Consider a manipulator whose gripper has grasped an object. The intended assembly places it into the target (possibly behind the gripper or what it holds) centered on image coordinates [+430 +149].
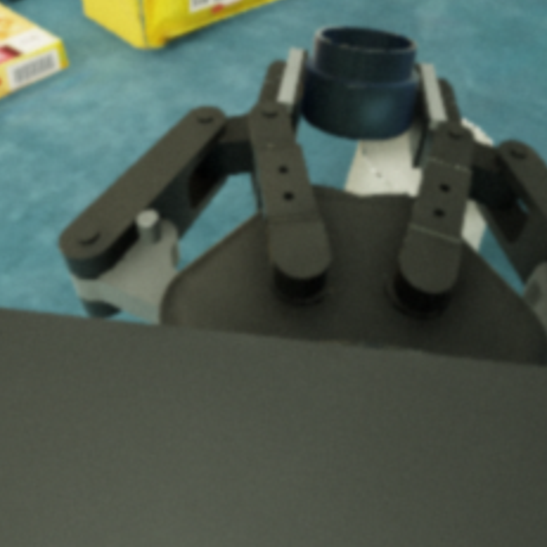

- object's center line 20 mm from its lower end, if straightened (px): (361, 75)
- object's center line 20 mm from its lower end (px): (362, 68)
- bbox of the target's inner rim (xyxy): [363, 107, 497, 200]

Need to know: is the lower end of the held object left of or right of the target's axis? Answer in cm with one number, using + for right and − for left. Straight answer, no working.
-3.00

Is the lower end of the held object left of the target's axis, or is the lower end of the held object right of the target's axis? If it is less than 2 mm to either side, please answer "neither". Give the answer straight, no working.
left
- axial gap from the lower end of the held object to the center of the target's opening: 0.88 cm
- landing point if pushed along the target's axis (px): (352, 136)

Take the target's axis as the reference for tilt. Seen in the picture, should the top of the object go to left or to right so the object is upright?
right

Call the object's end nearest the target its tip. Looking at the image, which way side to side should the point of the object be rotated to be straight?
Left
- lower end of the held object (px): (354, 119)
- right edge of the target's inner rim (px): (498, 165)

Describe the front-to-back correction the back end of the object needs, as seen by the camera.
Leaning toward the camera

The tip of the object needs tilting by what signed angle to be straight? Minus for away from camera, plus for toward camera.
-17°
